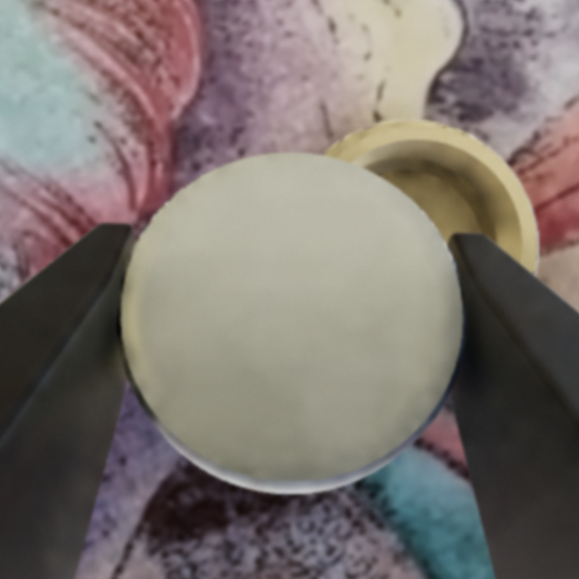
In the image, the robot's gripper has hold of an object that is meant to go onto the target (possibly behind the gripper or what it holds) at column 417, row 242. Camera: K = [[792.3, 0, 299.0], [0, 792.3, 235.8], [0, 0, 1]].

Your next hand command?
Swing the object's tail end 2° to the left and 18° toward the bottom of the picture, pivoting on its leading end. Move the object 17.8 mm to the right and 10.9 mm toward the top of the picture. Then guide it straight on.
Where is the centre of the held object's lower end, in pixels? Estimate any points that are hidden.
(291,323)
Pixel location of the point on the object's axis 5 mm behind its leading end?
(292,311)
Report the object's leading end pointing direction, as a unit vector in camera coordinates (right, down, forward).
[-0.04, 0.38, 0.92]
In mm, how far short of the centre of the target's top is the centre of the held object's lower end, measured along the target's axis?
Can't tell exactly from nearly end-on: about 9 to 21 mm. A look from the side would help.
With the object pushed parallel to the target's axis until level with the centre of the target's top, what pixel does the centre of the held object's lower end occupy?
(292,319)
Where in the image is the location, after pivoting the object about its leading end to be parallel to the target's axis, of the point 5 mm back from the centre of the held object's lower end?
(290,325)
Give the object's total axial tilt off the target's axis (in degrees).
18
